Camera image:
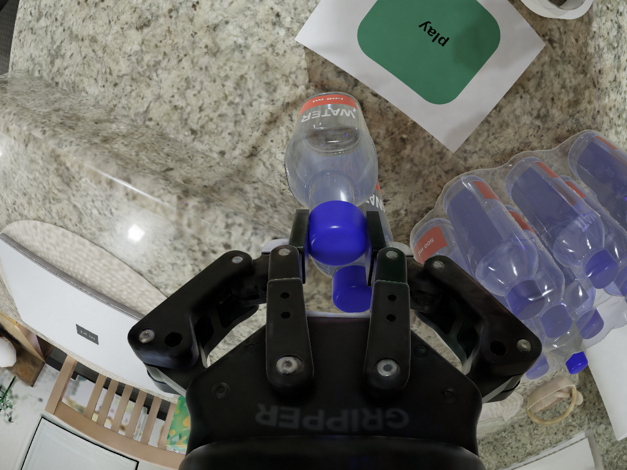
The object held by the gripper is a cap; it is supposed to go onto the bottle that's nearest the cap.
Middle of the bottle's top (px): (331, 207)
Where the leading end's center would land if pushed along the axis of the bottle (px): (336, 216)
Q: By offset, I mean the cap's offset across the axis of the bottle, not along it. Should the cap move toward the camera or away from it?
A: toward
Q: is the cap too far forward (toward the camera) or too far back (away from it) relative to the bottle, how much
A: too far back, 5.9 mm
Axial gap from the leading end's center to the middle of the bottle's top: 6.5 mm
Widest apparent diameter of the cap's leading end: 58 px
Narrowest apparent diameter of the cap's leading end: 43 px
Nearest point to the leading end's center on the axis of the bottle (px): (331, 213)
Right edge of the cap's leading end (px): (365, 223)
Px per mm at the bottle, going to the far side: 1.6
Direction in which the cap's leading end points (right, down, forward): [0.05, -0.69, 0.73]
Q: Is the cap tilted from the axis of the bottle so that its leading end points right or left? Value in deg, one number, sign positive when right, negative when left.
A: 0
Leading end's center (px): (336, 223)
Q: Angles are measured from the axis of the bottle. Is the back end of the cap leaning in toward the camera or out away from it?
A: away
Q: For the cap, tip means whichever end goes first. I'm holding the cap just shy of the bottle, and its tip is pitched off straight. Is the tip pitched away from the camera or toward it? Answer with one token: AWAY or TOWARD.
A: TOWARD
